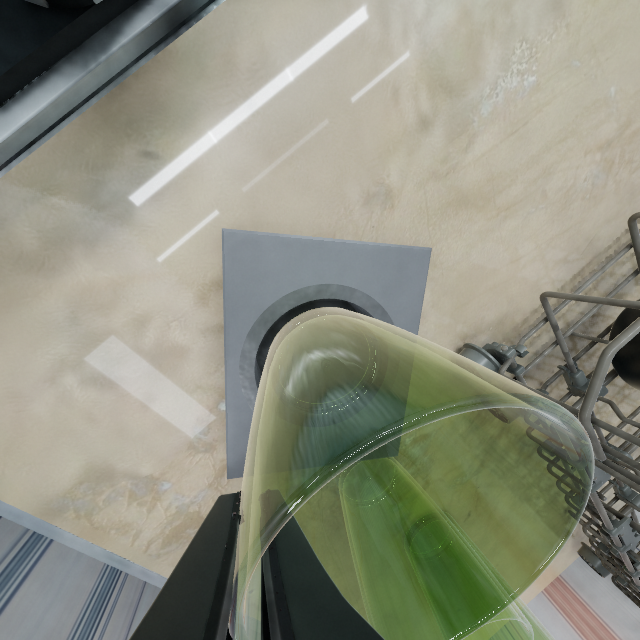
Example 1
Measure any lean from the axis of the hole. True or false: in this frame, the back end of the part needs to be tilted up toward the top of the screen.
True
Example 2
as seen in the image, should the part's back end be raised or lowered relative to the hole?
it should be raised.
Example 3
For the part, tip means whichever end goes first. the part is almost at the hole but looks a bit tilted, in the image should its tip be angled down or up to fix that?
its tip should be angled down.
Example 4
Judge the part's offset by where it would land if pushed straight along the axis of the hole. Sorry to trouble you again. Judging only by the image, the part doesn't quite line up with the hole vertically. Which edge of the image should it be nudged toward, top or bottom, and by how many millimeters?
Bottom, 5.1 mm
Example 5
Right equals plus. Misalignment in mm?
-1.7 mm
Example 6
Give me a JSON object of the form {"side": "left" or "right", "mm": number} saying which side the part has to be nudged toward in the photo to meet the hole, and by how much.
{"side": "right", "mm": 1.7}
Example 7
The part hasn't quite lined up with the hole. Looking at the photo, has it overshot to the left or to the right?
It has overshot to the left.
